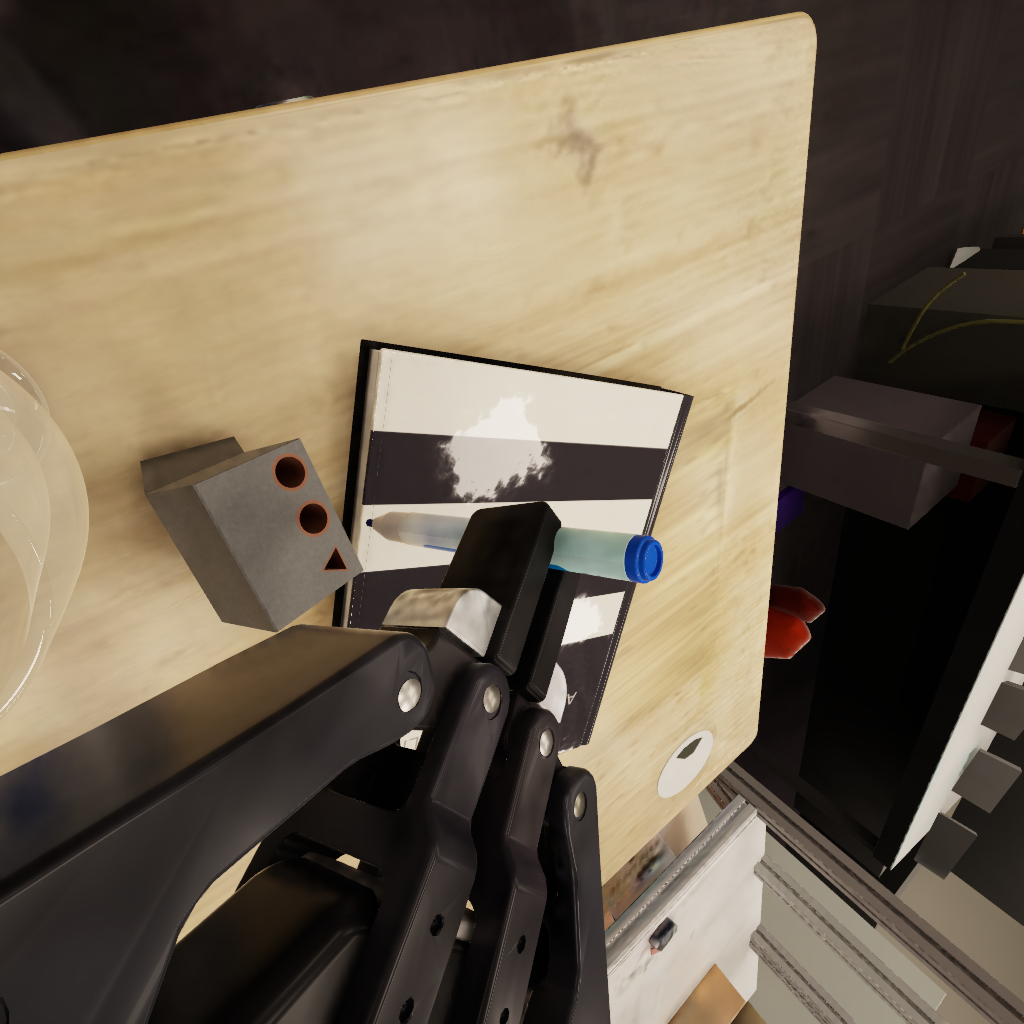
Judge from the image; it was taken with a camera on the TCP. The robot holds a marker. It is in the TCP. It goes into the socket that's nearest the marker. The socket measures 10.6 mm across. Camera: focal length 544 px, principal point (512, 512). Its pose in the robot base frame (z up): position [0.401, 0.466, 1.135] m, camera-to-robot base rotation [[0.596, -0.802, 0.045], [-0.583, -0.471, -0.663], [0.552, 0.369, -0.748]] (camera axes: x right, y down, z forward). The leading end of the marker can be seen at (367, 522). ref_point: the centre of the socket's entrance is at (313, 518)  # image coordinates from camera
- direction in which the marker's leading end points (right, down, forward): [-0.75, -0.06, 0.66]
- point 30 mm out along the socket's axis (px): (364, 514)
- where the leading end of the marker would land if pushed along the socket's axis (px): (313, 525)
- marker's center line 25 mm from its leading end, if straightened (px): (420, 519)
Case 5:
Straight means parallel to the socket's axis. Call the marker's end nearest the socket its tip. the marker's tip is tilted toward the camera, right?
no
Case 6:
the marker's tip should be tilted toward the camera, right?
yes
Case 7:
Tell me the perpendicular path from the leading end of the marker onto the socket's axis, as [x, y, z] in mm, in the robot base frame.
[1.9, 1.2, -1.0]
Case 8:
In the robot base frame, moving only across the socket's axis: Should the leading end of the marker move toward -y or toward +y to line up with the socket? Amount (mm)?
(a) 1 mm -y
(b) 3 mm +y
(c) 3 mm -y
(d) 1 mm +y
d
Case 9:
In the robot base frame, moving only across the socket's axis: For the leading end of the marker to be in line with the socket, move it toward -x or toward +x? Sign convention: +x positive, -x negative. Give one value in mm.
2
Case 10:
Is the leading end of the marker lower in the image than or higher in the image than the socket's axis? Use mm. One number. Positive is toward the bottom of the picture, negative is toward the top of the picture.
2
